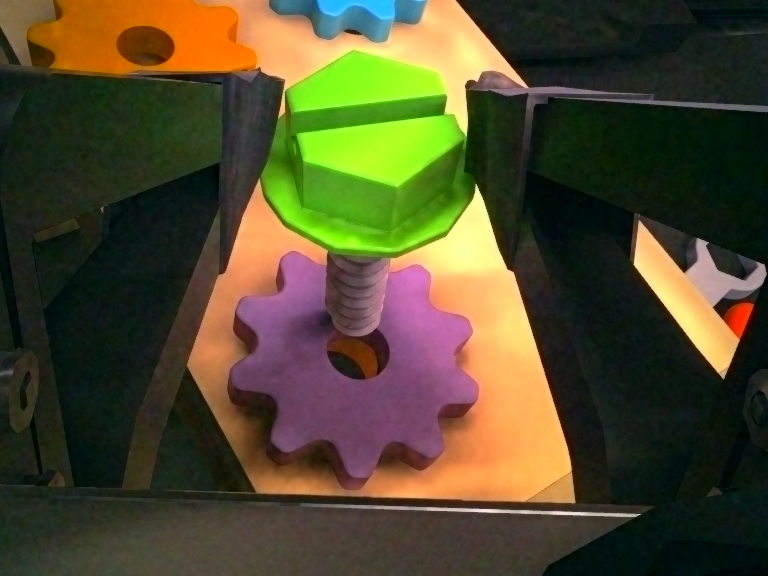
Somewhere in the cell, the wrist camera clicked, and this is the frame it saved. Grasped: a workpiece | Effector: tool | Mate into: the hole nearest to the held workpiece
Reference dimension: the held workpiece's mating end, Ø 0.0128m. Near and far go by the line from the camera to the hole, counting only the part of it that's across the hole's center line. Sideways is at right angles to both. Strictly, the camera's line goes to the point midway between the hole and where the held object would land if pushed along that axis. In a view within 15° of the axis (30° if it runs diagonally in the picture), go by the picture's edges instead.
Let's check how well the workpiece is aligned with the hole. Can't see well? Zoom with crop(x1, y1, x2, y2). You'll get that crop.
crop(280, 170, 520, 410)
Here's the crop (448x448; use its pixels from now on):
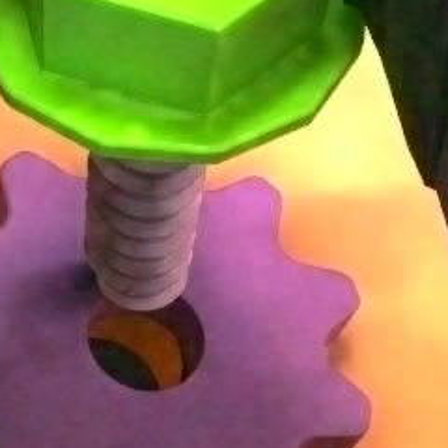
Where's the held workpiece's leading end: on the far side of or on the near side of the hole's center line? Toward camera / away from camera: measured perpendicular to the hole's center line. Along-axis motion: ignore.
far side
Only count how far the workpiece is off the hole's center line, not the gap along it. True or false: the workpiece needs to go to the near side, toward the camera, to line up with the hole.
True
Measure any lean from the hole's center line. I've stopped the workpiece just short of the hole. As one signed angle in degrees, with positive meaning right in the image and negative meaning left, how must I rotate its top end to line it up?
8°
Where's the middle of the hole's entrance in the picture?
(146, 335)
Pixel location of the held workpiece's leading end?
(140, 269)
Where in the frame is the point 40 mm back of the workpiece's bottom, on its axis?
(165, 50)
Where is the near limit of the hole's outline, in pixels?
(124, 385)
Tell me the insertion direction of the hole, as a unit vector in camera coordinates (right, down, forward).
[-0.23, 0.49, 0.84]
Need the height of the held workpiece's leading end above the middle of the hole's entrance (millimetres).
2 mm
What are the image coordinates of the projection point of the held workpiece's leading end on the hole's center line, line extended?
(150, 326)
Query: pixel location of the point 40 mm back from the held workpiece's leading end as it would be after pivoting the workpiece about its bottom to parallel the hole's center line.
(227, 62)
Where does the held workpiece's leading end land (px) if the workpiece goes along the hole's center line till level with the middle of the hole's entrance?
(136, 278)
